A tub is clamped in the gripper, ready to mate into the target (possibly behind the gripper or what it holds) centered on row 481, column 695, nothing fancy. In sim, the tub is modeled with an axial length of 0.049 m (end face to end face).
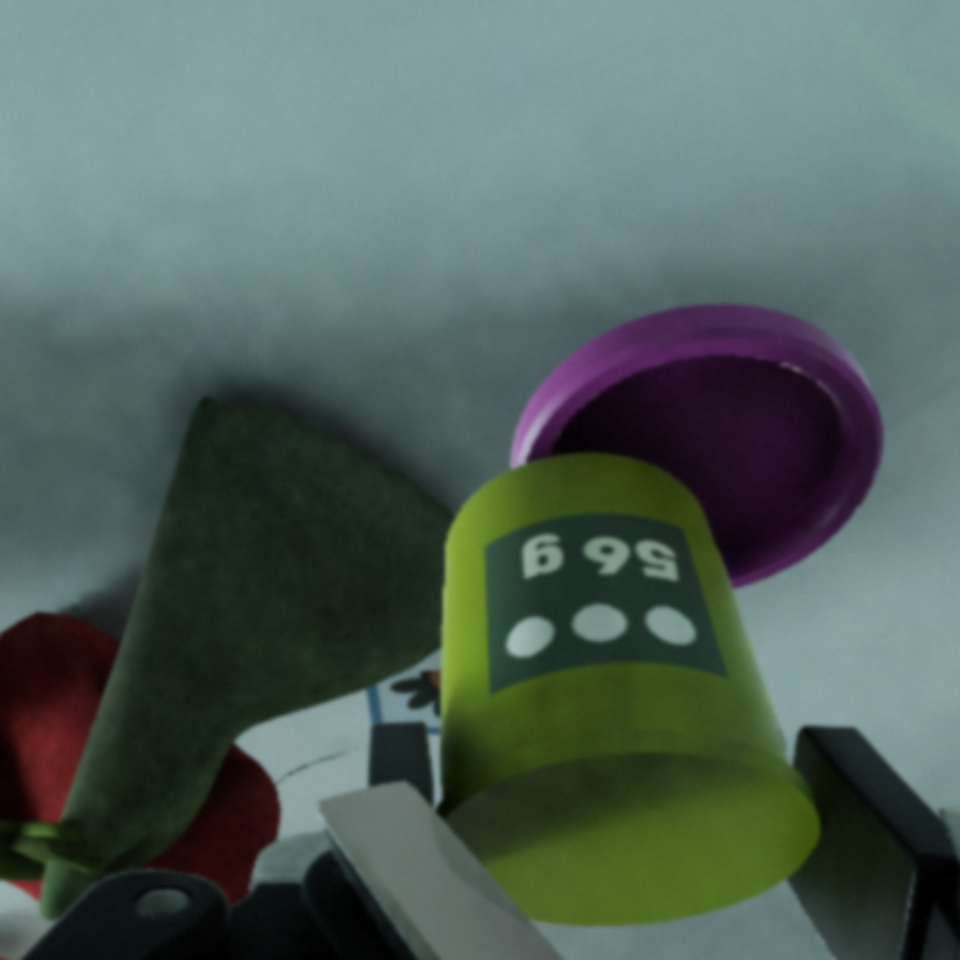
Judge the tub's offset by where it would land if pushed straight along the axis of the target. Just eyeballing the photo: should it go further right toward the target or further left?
It should go further right.

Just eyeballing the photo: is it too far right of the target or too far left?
It's too far left.

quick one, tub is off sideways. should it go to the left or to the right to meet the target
to the right

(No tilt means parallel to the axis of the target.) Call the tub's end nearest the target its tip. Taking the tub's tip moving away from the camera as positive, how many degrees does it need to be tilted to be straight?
4°

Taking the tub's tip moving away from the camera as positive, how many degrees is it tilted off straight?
-4°

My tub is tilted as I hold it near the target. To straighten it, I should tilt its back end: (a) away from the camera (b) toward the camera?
b

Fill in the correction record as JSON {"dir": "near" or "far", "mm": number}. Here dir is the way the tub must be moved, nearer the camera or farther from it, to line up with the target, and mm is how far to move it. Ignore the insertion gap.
{"dir": "near", "mm": 5}

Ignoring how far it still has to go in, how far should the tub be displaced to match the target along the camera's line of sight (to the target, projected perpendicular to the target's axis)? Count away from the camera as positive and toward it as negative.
-5 mm

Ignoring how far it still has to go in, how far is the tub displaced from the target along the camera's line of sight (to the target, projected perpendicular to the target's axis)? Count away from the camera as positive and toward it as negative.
+5 mm
